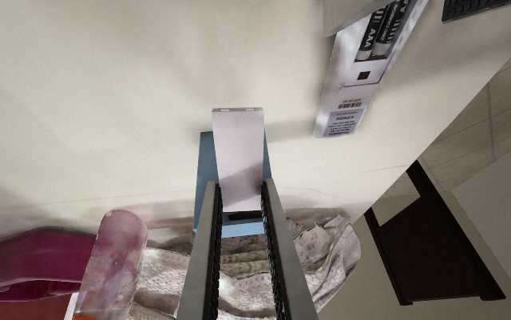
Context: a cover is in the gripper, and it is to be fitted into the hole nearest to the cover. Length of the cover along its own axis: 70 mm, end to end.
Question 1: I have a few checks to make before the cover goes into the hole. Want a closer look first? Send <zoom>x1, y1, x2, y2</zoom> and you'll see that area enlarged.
<zoom>130, 80, 320, 270</zoom>
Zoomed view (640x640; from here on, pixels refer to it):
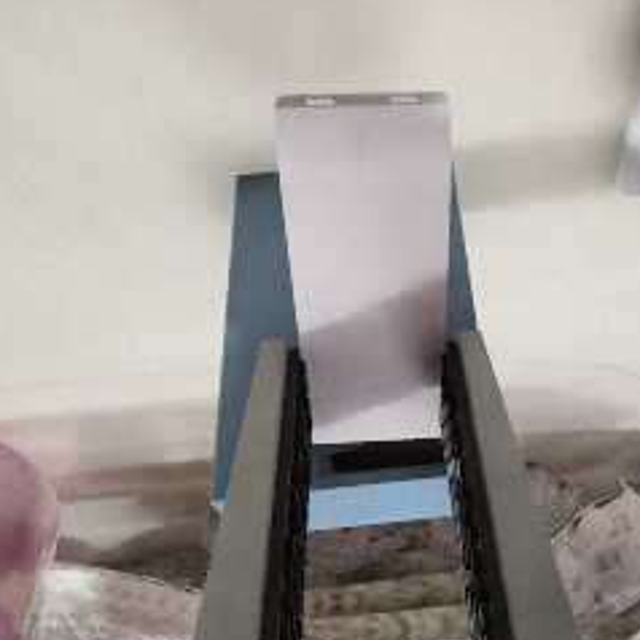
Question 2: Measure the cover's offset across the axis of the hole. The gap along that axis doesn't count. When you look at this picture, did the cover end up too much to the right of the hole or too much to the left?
left
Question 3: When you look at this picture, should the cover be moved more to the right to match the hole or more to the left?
right
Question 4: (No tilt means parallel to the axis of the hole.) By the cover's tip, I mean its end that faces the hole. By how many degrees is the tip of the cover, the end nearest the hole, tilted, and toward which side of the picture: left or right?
9° to the left
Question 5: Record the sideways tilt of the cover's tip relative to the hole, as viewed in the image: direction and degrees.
Left, 9°
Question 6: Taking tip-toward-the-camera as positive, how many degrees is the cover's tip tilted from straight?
19 degrees
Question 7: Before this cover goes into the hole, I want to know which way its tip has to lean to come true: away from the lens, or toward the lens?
Away from the lens
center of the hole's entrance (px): (395, 453)
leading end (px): (377, 436)
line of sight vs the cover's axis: 42 deg
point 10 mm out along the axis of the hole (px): (390, 434)
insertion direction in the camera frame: [0.06, 0.57, 0.82]
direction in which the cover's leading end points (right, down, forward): [-0.01, 0.82, 0.57]
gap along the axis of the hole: 9.0 mm
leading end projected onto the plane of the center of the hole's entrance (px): (381, 453)
